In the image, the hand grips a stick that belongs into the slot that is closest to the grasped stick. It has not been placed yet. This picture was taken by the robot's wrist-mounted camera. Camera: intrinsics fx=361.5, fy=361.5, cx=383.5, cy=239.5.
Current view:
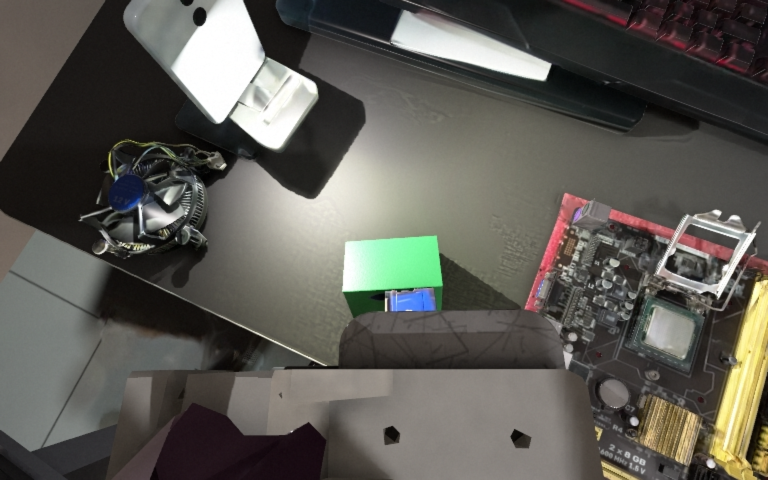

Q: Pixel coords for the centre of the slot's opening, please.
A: [396, 296]
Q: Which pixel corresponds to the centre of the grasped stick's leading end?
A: [409, 290]
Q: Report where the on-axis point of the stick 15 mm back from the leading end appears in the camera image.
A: [410, 307]
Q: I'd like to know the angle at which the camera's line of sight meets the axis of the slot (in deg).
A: 62°
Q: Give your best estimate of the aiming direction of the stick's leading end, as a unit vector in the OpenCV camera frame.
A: [0.01, -0.63, 0.78]
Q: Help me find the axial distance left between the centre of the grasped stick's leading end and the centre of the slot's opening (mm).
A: 3.1 mm
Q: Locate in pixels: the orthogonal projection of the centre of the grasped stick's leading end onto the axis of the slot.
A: [396, 300]
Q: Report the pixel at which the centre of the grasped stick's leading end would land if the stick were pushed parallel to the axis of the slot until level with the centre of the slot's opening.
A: [409, 286]
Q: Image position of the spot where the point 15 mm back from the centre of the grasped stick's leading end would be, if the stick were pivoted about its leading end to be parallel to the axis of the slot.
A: [410, 311]
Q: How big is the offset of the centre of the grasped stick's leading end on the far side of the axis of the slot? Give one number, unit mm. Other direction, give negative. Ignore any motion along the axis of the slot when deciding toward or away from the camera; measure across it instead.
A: -13.0
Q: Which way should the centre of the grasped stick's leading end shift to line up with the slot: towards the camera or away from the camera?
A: away
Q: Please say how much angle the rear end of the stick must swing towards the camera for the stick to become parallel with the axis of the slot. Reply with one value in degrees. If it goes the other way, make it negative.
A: -14
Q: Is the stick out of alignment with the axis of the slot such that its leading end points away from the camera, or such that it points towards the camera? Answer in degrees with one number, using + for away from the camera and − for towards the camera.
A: +14
